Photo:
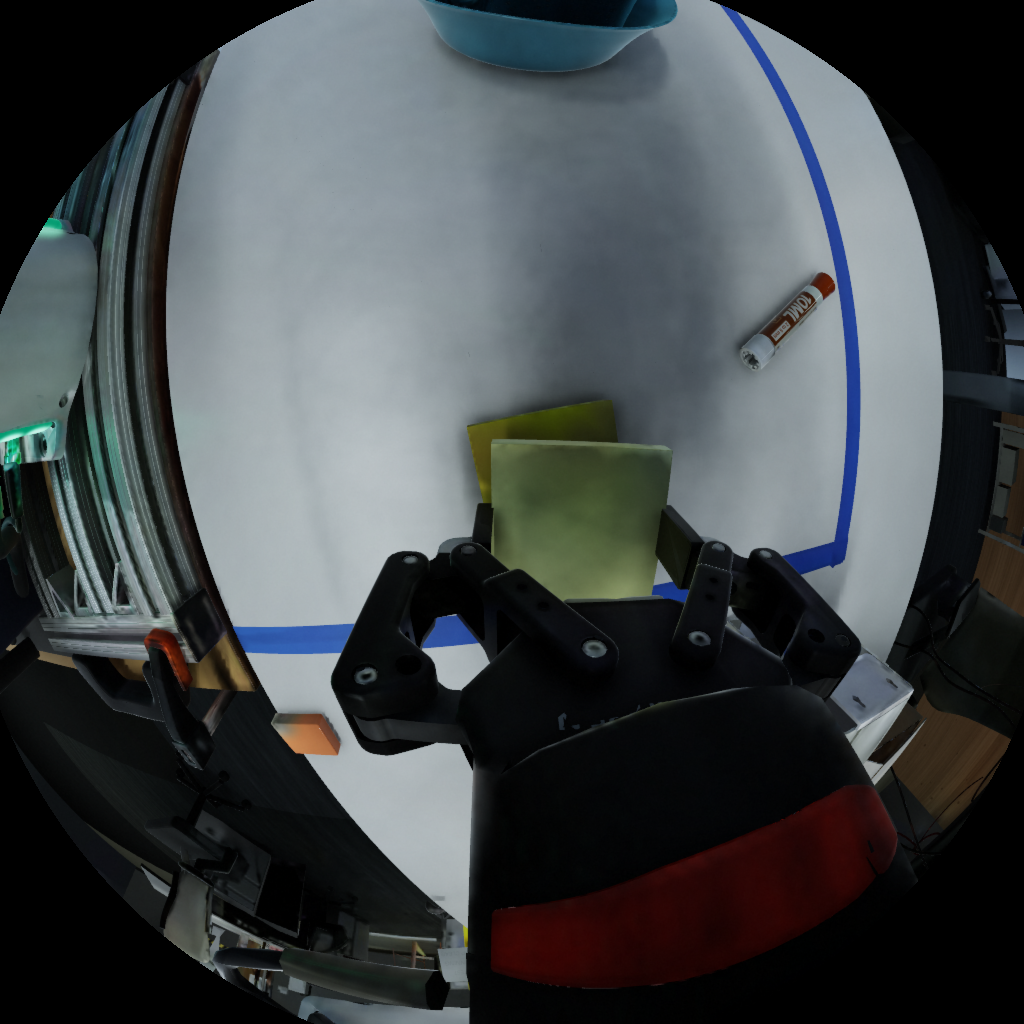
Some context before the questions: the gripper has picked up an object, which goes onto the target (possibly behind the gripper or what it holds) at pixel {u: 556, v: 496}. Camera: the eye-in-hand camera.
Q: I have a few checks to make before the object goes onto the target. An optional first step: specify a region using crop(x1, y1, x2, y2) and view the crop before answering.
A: crop(340, 330, 700, 690)
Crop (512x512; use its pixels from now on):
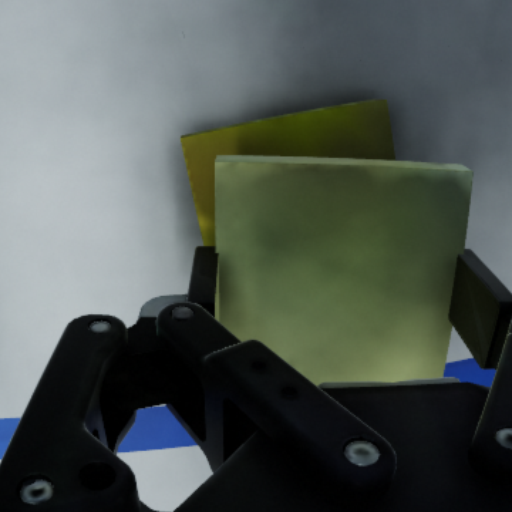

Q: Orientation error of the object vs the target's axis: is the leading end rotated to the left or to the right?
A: right

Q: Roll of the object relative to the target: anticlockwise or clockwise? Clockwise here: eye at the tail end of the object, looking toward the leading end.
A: clockwise

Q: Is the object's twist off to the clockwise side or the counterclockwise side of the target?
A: clockwise

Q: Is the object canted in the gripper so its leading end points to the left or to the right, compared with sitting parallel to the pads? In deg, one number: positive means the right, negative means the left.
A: 0

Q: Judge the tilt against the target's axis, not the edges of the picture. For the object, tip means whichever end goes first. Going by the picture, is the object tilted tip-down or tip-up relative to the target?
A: tip-up

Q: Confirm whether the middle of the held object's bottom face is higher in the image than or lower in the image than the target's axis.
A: lower

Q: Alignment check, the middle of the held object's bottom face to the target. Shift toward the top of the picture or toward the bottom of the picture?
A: up

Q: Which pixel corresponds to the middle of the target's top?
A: [307, 237]

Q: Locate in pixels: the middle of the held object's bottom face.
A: [337, 276]

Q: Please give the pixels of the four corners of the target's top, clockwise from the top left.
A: [178, 137], [387, 98], [413, 322], [230, 366]

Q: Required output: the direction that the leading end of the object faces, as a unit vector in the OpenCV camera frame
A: [-0.01, -0.34, 0.94]

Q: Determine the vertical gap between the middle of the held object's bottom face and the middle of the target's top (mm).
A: 31

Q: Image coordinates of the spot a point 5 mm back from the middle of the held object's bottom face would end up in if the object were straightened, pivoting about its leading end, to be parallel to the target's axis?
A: [342, 281]

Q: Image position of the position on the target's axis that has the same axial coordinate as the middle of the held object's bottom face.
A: [328, 261]

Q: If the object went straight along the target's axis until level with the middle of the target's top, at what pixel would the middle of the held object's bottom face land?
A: [315, 250]

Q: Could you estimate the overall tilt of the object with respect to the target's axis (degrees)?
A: 6
